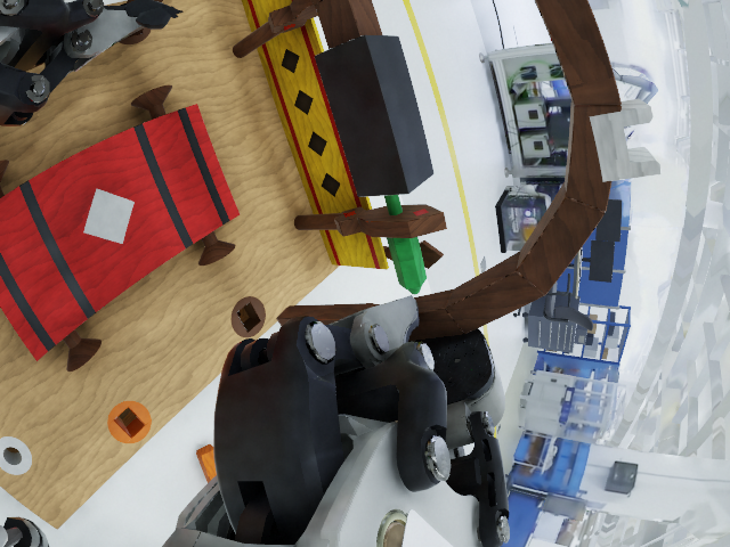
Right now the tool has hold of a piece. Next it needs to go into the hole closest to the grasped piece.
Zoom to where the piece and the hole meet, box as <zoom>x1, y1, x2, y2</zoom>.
<zoom>200, 270, 320, 390</zoom>
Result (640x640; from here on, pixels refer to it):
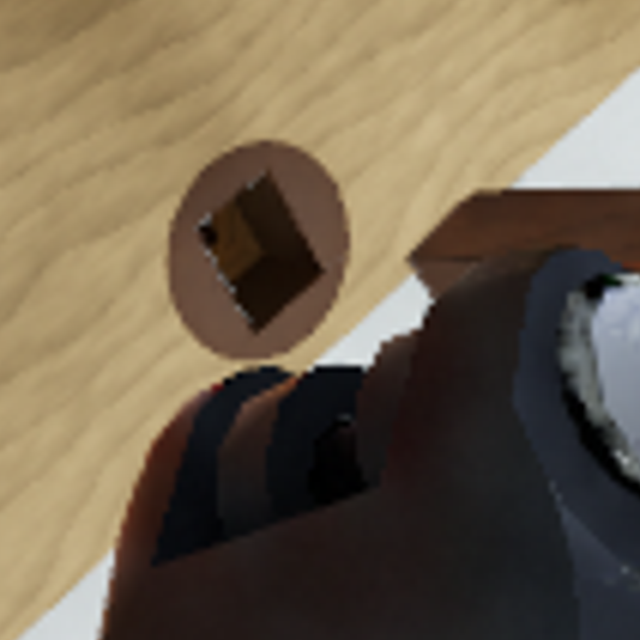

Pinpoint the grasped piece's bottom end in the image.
(459, 278)

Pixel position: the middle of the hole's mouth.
(260, 252)

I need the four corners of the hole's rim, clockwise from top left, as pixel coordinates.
(198, 229), (268, 173), (320, 273), (254, 330)

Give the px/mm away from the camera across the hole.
6.5

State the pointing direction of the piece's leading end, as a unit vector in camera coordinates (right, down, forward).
[-0.77, 0.09, 0.63]

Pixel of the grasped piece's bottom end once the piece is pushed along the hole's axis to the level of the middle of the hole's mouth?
(236, 210)

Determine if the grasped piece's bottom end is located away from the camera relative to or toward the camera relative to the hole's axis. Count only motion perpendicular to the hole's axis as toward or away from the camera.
toward

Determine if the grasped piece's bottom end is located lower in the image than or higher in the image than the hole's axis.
higher

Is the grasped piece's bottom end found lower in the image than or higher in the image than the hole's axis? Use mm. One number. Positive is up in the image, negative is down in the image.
4
